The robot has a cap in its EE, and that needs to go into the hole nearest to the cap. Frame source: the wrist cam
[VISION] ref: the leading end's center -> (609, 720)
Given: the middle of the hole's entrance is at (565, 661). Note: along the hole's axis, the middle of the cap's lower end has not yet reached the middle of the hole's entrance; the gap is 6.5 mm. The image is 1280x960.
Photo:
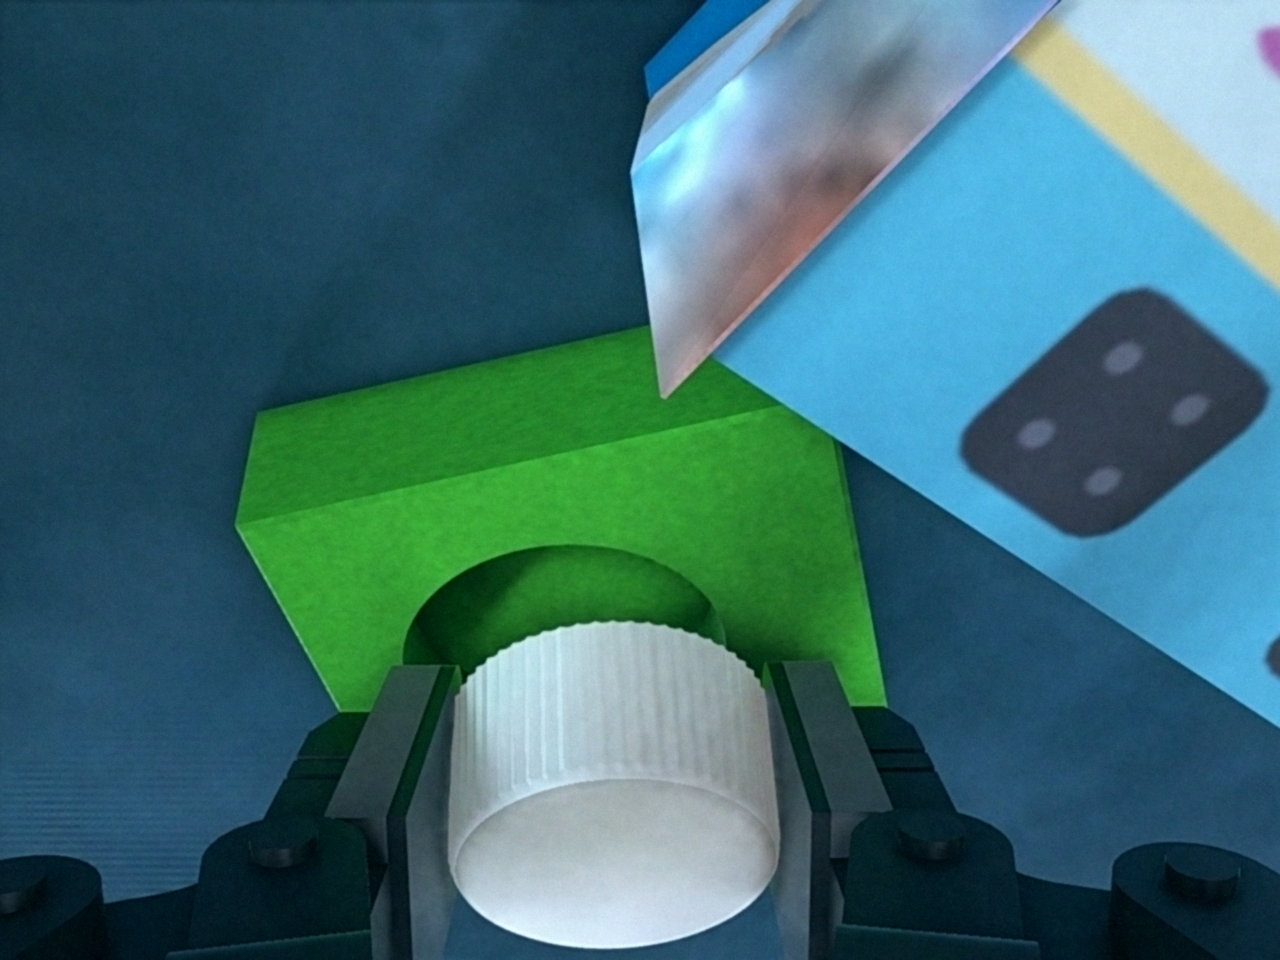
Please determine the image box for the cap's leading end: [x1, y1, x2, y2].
[451, 619, 767, 808]
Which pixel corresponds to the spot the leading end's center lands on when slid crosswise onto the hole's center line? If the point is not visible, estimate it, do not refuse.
(567, 709)
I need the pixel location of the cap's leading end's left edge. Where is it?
(450, 728)
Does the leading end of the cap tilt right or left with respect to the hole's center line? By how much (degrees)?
right, 1 deg
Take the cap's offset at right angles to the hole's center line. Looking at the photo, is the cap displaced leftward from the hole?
No
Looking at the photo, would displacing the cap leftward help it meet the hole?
Yes
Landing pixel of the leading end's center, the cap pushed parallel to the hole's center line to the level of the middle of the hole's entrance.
(606, 673)
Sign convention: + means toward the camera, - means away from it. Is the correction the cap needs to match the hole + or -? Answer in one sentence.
The correction is +.
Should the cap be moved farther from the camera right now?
No
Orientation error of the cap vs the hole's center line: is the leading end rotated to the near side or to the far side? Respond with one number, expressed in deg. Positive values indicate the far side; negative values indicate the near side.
-4
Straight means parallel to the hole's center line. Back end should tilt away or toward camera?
toward
